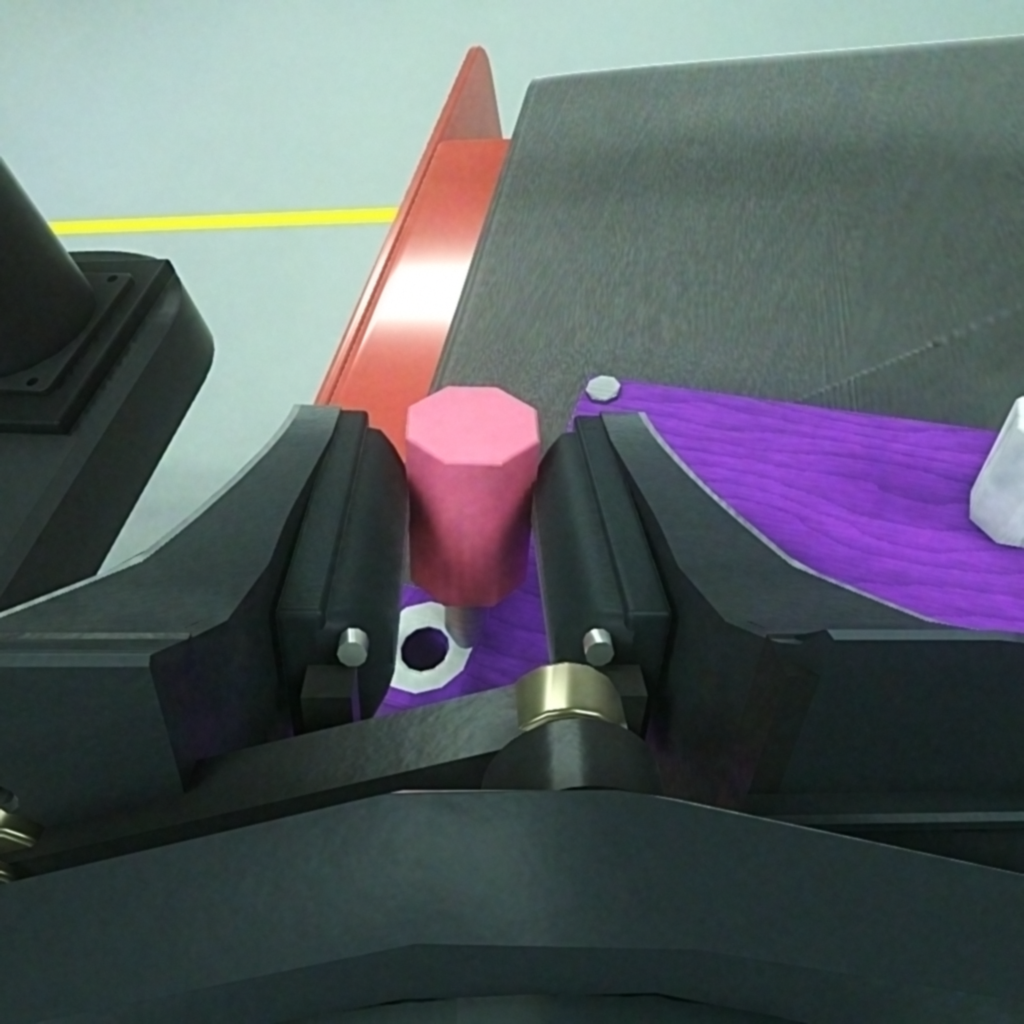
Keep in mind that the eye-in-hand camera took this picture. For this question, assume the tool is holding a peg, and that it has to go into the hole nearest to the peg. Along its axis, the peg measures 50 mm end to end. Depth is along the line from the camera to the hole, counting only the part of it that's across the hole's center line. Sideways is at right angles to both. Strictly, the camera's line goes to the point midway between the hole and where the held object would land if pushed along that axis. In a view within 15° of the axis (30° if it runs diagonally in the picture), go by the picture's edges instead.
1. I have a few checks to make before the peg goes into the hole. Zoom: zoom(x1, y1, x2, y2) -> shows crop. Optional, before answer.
zoom(320, 520, 570, 770)
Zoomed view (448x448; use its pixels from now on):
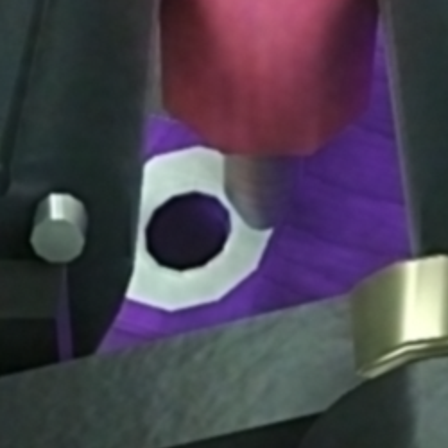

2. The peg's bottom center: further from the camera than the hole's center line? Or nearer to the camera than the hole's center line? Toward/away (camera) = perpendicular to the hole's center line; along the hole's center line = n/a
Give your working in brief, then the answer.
Bottom at (261, 216), hole at (185, 225)
Gap along the axis ≈ 4.5 mm
Pushed straight in, it lands at (269, 235)
Its miss has a component of 47.2 px nearer to the camera
Scale that way ≈ 8.1 px/mm
Offset = 47.2 / 8.1 = 5.8 mm
Answer: nearer

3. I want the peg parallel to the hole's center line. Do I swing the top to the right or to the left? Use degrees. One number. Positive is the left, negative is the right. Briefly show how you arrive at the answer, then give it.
Bottom at (261, 216)
20 mm back along its center line: (265, 82)
If it were straight, that would be at (218, 115)
The difference has a component of 58.2 px to the right
At about 10.72 px/mm, that's 58.2 / 10.72 = 5.4 mm
Its top leans asin(5.4 / 20) = 16° that way, so its bottom points to the left
Answer: 16

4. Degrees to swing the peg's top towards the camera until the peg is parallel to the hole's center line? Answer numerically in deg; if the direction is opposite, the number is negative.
5
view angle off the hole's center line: 31°
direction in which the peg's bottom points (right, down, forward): [-0.06, 0.74, 0.67]
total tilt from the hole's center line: 16°
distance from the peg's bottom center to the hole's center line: 9.6 mm
